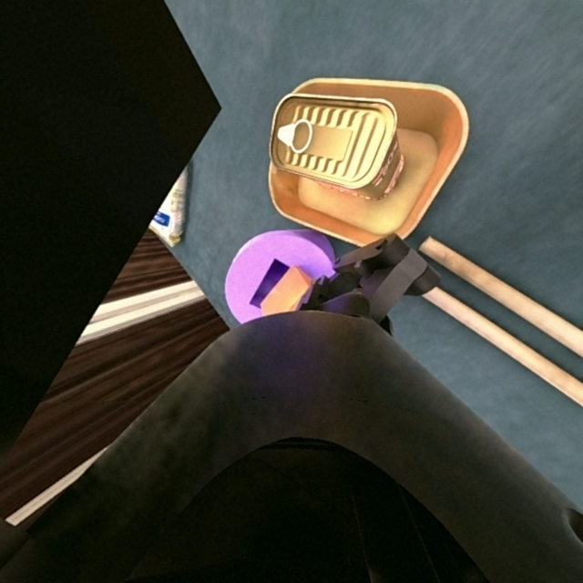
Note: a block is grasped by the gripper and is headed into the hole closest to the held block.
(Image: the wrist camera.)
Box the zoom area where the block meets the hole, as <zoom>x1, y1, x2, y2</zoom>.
<zoom>220, 230, 360, 370</zoom>
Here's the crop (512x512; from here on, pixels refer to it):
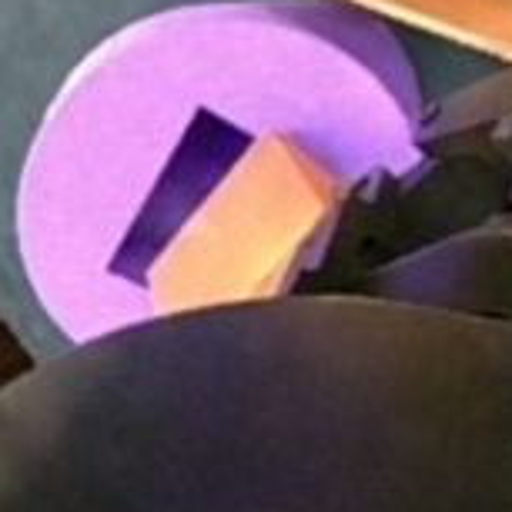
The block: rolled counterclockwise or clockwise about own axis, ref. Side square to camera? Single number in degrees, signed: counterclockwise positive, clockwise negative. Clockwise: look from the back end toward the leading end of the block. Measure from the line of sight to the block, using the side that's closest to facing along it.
22
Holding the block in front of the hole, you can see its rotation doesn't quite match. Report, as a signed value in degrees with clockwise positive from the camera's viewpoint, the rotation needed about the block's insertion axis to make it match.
-10 degrees
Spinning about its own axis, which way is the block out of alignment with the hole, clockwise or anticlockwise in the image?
It's out clockwise.
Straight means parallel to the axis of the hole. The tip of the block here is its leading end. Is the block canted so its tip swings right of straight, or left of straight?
Left
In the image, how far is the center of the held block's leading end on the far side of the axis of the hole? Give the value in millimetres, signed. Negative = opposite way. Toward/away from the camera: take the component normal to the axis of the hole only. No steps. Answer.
5.0
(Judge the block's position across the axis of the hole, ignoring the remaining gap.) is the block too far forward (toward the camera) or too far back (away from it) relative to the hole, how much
too far back, 5.0 mm
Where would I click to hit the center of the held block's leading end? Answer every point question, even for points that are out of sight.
[272, 245]
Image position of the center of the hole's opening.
[231, 230]
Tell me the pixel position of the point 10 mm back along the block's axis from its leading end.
[281, 262]
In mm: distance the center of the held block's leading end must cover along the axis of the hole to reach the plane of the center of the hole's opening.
7.1 mm
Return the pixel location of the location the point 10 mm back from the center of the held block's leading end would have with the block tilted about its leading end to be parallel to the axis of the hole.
[278, 261]
